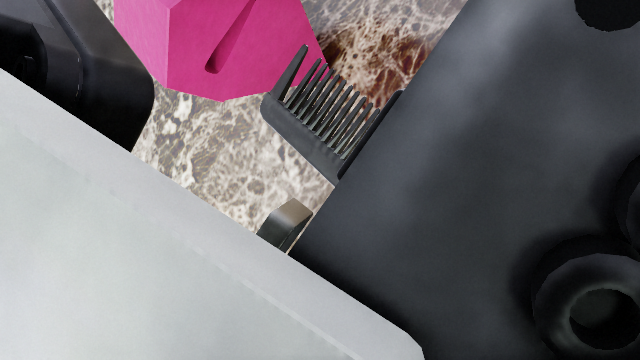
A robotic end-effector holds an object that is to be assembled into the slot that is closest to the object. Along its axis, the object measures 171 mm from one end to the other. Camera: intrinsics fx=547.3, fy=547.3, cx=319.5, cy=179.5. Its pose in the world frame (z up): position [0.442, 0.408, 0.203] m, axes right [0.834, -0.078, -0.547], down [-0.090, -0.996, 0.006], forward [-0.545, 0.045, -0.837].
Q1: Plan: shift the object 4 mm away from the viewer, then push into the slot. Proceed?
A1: Yes. It's already straight, so go ahead.
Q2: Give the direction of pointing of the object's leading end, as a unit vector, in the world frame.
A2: [-0.72, 0.69, 0.01]
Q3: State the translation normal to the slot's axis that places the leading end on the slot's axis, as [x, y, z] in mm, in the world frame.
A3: [-0.7, -0.8, -4.4]
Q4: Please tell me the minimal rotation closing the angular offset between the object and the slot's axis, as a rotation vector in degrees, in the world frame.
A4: [-1, -1, 1]
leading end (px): [281, 78]
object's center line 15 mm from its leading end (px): [314, 106]
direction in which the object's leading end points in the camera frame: [-0.66, -0.63, 0.41]
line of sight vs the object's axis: 56°
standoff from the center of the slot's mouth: 29 mm
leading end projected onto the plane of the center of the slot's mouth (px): [224, 29]
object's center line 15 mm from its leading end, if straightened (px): [314, 106]
